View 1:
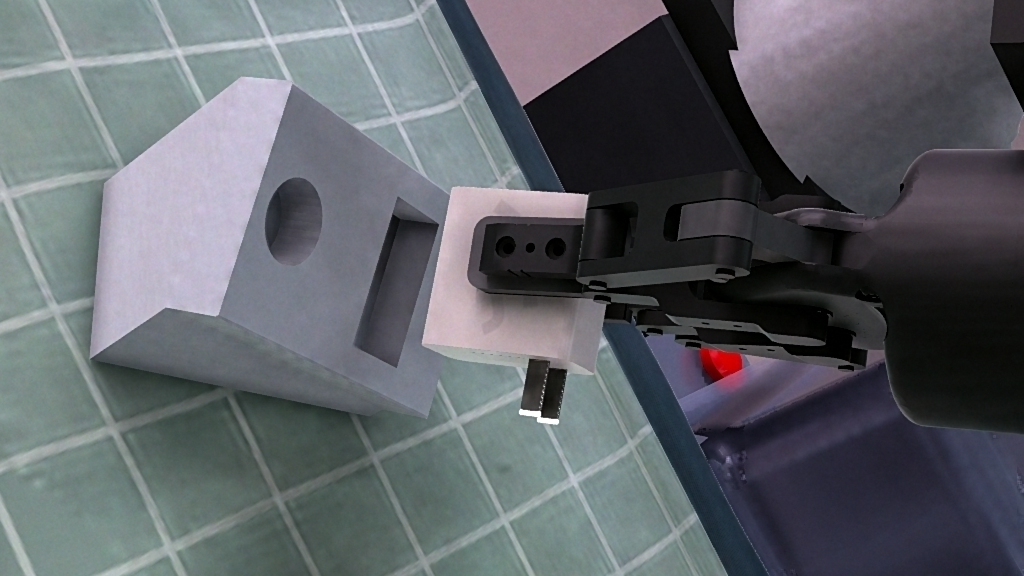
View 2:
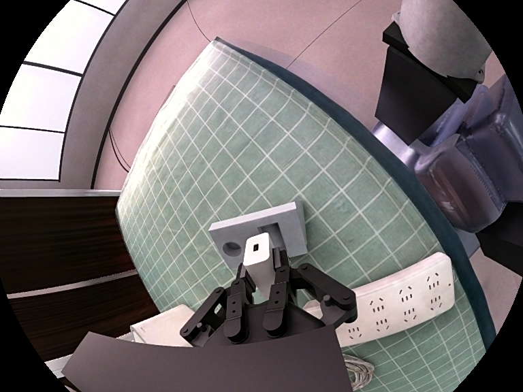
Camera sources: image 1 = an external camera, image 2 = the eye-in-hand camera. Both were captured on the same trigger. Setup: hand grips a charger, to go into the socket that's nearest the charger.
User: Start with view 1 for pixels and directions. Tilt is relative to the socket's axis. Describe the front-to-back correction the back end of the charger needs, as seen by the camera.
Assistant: Leaning toward the camera

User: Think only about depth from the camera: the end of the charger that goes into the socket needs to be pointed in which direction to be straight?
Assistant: Away from the camera

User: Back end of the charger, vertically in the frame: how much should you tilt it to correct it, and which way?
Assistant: 3°, down

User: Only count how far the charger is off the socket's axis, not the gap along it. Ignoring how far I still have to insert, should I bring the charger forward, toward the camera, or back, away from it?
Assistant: I should bring it back.

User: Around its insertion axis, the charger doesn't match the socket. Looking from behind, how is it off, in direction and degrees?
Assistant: Counter-clockwise by 4°

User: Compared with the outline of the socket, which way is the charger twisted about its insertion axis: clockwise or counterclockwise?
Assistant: It's twisted counterclockwise.

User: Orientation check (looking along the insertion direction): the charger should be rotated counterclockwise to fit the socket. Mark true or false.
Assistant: False

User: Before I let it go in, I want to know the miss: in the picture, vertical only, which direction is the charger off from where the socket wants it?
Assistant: Up

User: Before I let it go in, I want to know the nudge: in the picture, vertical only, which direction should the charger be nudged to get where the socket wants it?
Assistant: Down
